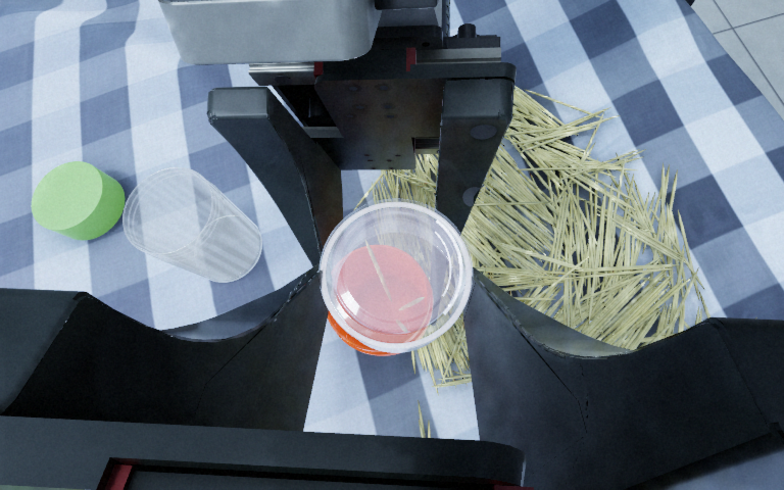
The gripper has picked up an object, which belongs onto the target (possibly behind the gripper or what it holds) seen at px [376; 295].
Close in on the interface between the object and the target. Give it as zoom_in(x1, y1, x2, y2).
zoom_in(280, 190, 520, 430)
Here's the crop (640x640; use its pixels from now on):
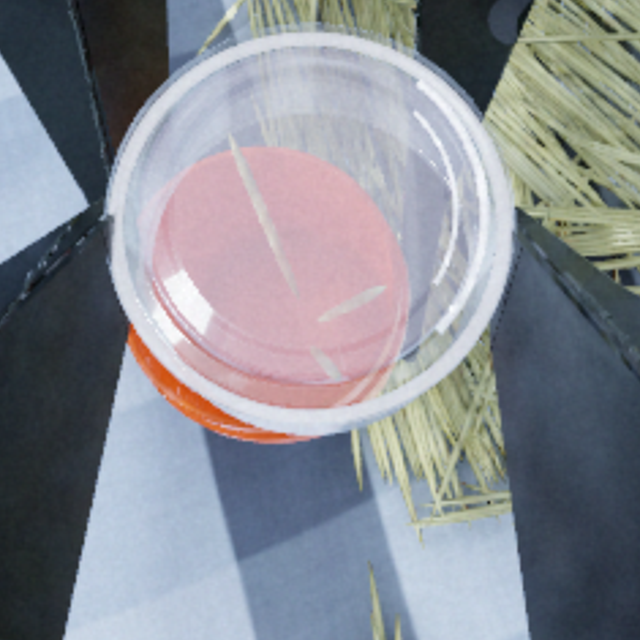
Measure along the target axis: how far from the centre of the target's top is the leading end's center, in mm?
Can't tell exactly from nearly end-on: roughly 0 to 18 mm. A look from the side would settle it.
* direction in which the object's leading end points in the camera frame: [0.01, 0.30, 0.95]
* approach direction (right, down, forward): [0.10, 0.30, 0.95]
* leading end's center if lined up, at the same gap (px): (245, 265)
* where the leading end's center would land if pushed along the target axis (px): (317, 280)
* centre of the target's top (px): (257, 281)
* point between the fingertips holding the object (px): (311, 190)
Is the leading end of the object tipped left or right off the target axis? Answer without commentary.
left
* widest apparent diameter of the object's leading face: 333 px
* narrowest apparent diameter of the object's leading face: 326 px
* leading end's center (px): (310, 264)
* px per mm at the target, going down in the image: 6.4
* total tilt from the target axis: 4.9°
